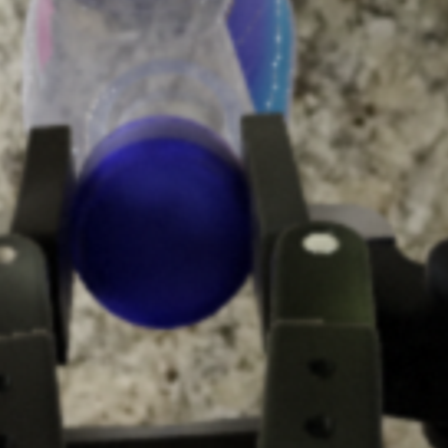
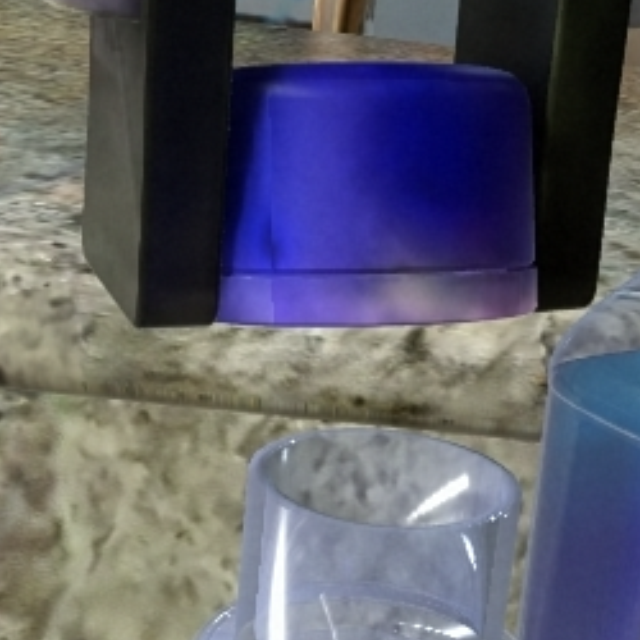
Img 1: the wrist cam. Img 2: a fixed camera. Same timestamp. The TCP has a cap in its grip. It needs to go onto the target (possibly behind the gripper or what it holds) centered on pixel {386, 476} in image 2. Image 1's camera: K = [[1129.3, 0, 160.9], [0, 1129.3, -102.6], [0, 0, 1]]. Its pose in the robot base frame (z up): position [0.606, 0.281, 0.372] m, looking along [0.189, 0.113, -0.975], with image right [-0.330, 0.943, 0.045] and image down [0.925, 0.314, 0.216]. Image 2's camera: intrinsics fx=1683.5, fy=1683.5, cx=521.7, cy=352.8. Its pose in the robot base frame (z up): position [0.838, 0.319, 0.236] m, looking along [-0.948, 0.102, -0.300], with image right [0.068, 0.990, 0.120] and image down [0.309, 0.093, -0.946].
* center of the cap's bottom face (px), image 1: [162, 203]
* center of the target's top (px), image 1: [173, 176]
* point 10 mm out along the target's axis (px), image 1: [176, 202]
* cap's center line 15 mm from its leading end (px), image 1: [163, 226]
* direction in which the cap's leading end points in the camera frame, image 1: [-0.01, 0.02, 1.00]
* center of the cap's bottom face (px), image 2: [365, 312]
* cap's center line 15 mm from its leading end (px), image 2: [361, 145]
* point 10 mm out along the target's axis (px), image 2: [396, 374]
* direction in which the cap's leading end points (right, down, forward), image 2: [0.01, 0.99, 0.10]
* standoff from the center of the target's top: 15 mm
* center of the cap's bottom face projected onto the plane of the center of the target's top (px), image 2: [350, 467]
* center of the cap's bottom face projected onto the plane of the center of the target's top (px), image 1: [159, 164]
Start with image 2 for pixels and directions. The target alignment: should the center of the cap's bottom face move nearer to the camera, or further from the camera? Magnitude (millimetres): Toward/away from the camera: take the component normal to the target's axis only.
1 mm nearer
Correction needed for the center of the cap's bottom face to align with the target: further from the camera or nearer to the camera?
nearer
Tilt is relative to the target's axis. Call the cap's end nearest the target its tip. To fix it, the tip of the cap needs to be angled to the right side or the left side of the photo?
It needs to be angled to the left side.
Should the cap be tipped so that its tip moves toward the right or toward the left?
Its tip should move toward the left.
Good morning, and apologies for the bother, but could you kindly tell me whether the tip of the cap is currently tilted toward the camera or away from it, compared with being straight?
Toward
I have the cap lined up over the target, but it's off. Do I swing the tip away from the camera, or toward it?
Away from the camera.
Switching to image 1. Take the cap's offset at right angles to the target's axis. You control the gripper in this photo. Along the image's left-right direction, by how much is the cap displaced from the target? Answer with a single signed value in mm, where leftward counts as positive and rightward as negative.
+2 mm
